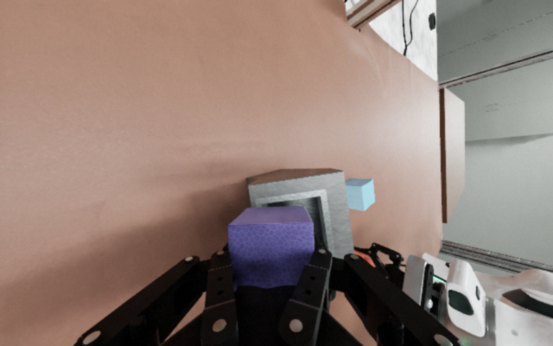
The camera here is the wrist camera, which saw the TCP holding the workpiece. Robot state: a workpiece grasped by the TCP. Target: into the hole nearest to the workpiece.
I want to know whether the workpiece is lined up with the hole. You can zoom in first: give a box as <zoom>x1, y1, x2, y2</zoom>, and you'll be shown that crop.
<zoom>180, 150, 370, 340</zoom>
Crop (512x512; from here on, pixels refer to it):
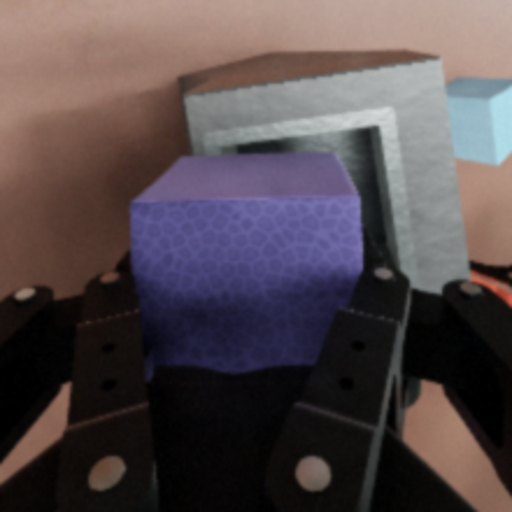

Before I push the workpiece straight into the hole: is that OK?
No. Swing the workpiece's tail end 2 degrees left and 5 degrees to the far side, pivoting on its leading end. Twist it 6 degrees counterclockwise, as seen from its tail end. Move the workpiece 18.9 mm right and 7.8 mm to the near side. Then slide it straight in.
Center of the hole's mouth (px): (310,214)
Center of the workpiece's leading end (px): (260,232)
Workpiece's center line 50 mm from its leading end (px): (250,297)
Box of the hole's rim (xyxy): [219, 124, 402, 299]
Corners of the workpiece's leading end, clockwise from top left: (179,155), (334,150), (342,311), (185,313)
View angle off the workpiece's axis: 20 degrees
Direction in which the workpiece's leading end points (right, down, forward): [0.05, 0.02, 1.00]
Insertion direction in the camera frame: [0.10, -0.07, 0.99]
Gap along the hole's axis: 4.4 mm
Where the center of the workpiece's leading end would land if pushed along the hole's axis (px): (261,227)
